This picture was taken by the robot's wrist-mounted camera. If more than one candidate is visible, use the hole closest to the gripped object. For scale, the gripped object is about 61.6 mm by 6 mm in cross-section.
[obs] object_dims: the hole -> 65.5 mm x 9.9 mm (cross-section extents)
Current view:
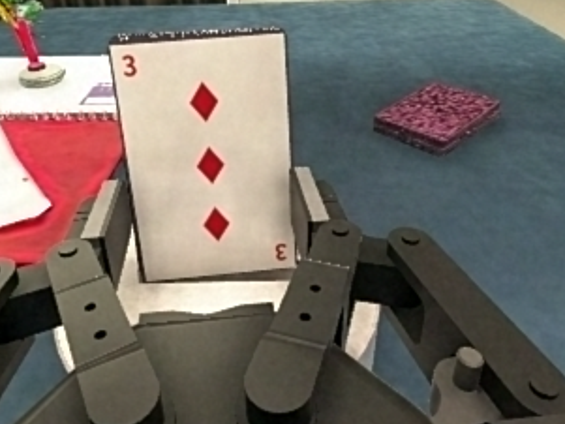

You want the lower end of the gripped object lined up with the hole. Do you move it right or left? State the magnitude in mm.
0 mm
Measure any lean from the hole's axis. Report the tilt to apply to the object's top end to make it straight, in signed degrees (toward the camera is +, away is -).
+13°
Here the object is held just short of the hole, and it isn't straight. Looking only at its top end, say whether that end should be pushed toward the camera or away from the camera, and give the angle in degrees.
Toward the camera, 13°
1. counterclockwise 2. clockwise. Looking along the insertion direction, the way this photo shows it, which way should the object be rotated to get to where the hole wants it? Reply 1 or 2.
2
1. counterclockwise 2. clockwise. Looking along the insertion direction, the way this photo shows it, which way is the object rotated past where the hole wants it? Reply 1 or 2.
1
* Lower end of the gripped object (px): (219,272)
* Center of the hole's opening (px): (219,272)
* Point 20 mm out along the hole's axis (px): (214,233)
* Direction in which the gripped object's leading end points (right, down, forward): [0.05, 0.95, 0.29]
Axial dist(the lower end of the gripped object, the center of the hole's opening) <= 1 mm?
Yes
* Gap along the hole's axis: 1 mm
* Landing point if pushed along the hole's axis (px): (219,273)
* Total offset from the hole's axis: 0 mm
